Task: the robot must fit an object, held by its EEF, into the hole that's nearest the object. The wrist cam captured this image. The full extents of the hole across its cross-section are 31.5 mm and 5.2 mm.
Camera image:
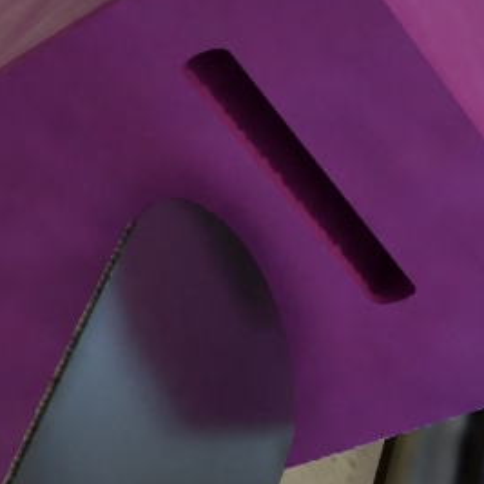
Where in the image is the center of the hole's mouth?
[303, 184]
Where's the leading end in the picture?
[246, 256]
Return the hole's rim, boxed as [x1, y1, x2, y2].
[181, 52, 415, 301]
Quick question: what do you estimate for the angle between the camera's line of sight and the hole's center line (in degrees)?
40 degrees
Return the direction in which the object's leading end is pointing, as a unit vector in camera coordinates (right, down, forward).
[0.28, -0.64, 0.72]
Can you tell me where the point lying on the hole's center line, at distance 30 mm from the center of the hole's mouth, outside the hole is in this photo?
[229, 437]
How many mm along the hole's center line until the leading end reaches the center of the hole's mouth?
4.8 mm
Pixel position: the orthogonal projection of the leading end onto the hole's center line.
[293, 218]
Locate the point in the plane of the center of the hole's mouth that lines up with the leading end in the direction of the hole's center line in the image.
[258, 222]
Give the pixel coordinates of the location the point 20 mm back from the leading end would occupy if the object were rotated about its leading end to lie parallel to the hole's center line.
[193, 422]
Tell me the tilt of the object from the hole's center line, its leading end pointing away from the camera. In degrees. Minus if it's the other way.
-1
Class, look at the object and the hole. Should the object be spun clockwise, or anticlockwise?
anticlockwise
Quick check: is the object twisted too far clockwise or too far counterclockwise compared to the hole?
clockwise
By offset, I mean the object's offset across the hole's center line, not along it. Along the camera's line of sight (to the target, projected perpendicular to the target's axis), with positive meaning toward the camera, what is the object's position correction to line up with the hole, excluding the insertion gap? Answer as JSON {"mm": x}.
{"mm": 6.0}
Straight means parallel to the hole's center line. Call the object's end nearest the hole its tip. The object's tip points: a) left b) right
b
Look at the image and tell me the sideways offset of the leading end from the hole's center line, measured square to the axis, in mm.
6.7 mm
